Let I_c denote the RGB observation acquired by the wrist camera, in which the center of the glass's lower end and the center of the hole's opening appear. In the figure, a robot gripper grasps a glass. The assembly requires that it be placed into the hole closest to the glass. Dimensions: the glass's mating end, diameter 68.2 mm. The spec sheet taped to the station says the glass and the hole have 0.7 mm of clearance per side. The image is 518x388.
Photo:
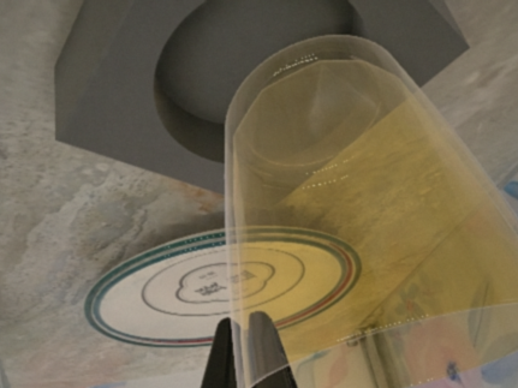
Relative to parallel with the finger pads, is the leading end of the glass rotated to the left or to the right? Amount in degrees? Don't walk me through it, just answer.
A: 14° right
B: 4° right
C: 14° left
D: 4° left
D
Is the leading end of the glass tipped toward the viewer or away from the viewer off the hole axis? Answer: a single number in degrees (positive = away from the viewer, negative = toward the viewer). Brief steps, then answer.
If it were straight, the glass would be seen about 48° from end-on
It's seen about 47° from end-on
Its tail end leans 48 - 47 = 1° toward the viewer, so its leading end points away from the viewer
=> 1
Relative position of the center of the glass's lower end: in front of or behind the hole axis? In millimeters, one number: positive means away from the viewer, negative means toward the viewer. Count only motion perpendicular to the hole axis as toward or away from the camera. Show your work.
Leading end at x=311, y=115, hole at x=264, y=92
Gap along the axis ≈ 1.3 mm
Pushed straight in, it lands at x=311, y=113
Its miss has a component of 36.0 px away from the viewer
Scale that way ≈ 2.22 px/mm
Offset = 36.0 / 2.22 = 16.2 mm
=> 16.2
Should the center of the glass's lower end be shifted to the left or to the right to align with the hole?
left
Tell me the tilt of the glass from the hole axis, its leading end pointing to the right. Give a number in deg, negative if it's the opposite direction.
-1
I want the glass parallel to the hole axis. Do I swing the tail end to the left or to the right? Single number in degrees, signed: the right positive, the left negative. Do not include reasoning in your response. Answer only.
-1
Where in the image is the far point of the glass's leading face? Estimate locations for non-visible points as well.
x=324, y=168
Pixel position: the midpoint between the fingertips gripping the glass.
x=247, y=327
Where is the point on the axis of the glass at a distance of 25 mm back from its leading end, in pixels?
x=330, y=172
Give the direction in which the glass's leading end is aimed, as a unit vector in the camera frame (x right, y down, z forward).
[-0.20, -0.89, 0.41]
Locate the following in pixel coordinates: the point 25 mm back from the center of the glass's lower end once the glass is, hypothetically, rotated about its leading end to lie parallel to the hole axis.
x=330, y=173
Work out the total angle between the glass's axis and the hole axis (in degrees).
1
